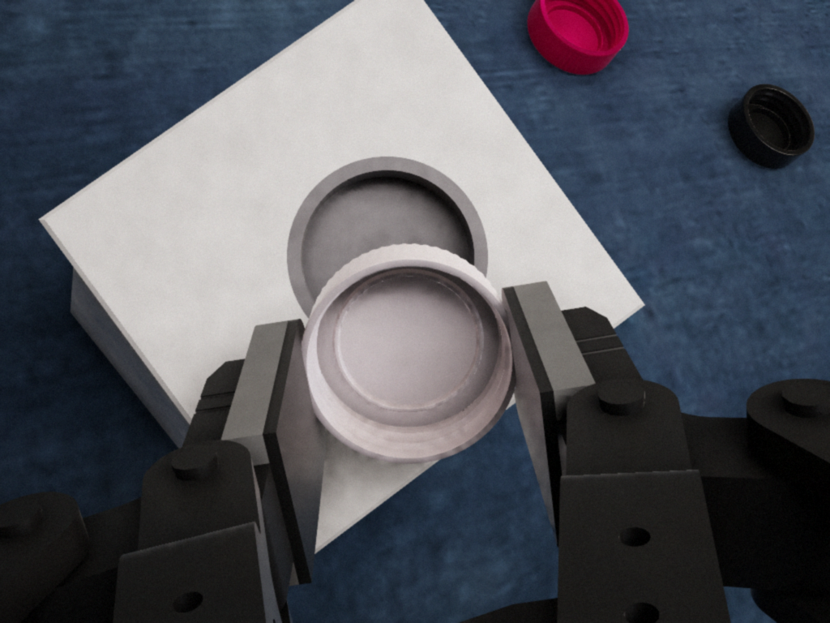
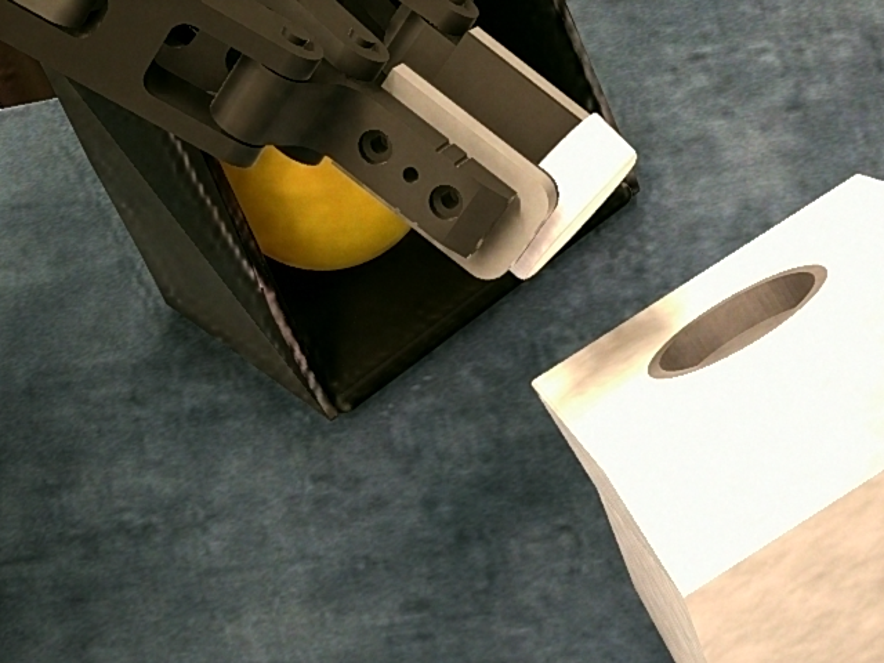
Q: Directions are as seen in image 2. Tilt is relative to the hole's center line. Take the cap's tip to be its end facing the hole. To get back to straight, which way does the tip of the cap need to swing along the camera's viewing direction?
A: Away from the camera

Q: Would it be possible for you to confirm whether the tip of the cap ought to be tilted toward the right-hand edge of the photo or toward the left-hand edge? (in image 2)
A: It ought to be tilted toward the left-hand edge.

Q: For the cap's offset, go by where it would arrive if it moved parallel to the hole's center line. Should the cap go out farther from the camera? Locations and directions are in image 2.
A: No

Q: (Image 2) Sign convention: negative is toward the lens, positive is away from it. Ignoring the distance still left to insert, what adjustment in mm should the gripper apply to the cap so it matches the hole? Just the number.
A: -6.9

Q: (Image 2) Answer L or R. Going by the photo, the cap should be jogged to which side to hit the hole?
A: R
